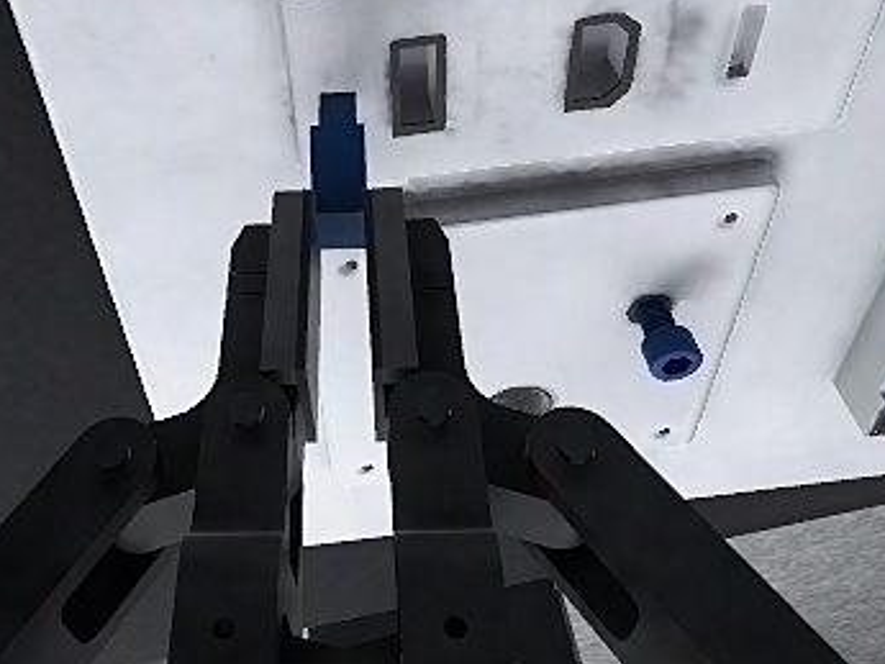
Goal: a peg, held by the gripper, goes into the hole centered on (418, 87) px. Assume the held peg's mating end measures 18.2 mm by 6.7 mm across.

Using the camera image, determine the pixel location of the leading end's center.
(340, 128)
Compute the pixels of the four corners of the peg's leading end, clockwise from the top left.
(319, 93), (355, 91), (359, 161), (325, 163)
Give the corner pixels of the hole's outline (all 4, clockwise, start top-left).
(398, 48), (437, 43), (436, 122), (400, 127)
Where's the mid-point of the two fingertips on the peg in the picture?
(341, 253)
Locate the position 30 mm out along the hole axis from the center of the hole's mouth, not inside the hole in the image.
(447, 187)
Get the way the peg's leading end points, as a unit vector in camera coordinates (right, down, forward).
[0.03, -0.75, 0.66]
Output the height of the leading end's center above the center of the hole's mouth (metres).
0.0107 m
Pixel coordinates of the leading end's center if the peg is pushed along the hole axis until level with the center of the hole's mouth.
(334, 95)
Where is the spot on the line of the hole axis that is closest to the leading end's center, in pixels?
(427, 120)
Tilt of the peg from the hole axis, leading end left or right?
right
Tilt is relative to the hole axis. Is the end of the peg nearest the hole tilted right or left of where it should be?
right
